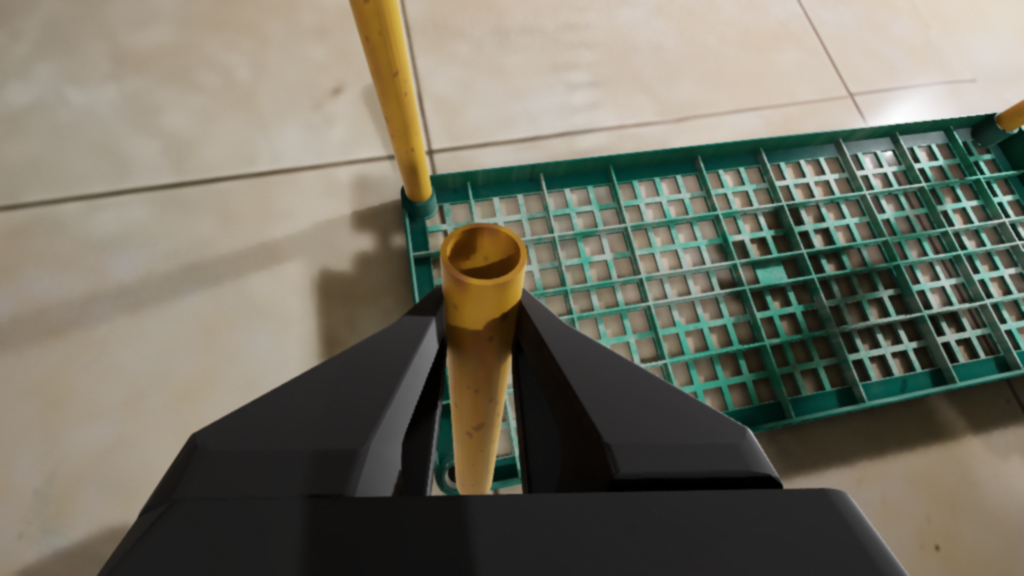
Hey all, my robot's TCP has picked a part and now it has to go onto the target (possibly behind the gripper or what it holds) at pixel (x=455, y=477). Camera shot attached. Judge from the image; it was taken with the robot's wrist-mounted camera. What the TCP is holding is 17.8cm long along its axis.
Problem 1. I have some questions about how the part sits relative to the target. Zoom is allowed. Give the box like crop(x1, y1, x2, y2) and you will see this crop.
crop(400, 430, 530, 560)
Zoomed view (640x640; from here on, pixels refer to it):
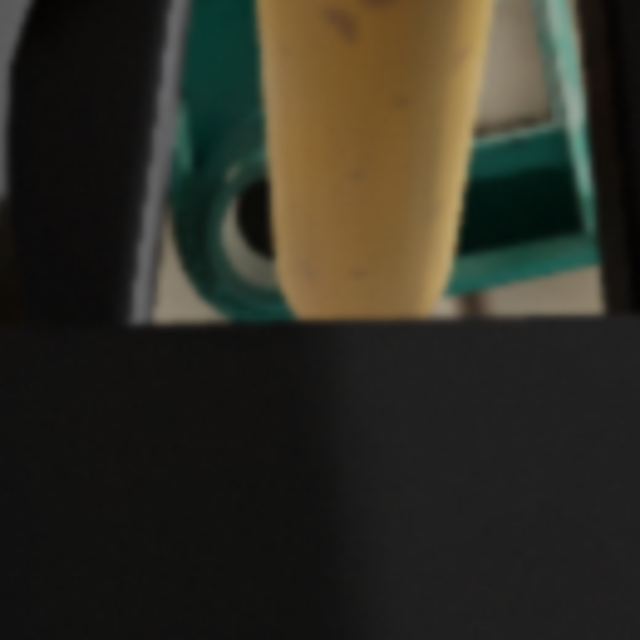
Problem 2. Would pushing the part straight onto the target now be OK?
No. Swing the part's back end 22° toward the bottom of the picture, pivoting on its leading end. Shift the part 10.3 mm to the left and 1.1 mm toward the top of the picture. Then guide it straight on.
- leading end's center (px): (364, 251)
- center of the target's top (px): (275, 231)
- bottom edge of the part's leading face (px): (362, 348)
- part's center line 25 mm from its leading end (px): (367, 180)
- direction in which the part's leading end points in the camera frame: [-0.08, 0.64, 0.76]
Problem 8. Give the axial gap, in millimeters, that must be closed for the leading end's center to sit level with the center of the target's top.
Can't tell exactly when looking along the axis: about 0 to 14 mm. A side view would settle it.
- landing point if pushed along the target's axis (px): (364, 241)
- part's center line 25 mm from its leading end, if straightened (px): (364, 283)
